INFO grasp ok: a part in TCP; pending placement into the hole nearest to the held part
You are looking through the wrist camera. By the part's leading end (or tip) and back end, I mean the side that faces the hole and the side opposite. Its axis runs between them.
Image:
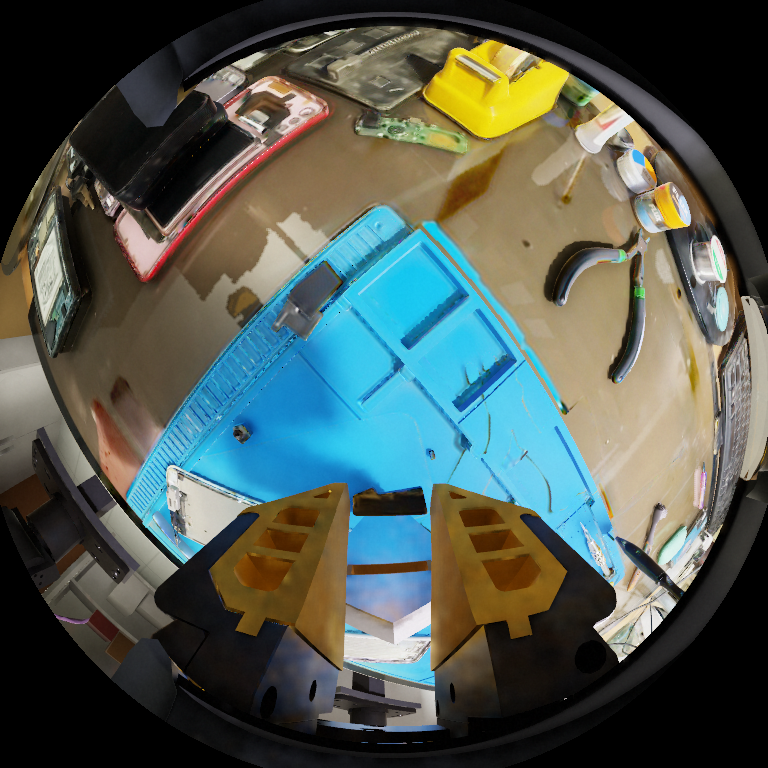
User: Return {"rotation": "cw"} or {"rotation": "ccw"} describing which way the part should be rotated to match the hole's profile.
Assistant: {"rotation": "ccw"}

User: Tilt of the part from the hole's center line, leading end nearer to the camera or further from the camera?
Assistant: Nearer

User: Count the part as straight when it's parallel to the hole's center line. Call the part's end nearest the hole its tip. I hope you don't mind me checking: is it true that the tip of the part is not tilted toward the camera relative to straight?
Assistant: No

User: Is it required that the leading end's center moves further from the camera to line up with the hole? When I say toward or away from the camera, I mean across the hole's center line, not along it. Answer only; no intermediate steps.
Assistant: No

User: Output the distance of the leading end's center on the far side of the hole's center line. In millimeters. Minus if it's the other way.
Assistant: +5

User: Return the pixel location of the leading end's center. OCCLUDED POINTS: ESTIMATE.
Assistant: [390, 514]

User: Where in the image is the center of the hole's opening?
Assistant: [389, 568]

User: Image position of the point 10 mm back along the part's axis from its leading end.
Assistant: [389, 490]

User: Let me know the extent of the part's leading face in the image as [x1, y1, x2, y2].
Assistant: [353, 512, 426, 516]

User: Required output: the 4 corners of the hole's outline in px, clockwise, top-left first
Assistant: [352, 565], [426, 560], [428, 569], [351, 574]

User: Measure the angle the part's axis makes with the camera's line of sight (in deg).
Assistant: 60°

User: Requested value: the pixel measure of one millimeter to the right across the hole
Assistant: 2.6

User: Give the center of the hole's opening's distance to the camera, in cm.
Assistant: 11.7 cm

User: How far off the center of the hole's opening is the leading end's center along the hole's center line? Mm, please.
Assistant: 24 mm

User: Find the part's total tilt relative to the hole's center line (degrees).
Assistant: 8°
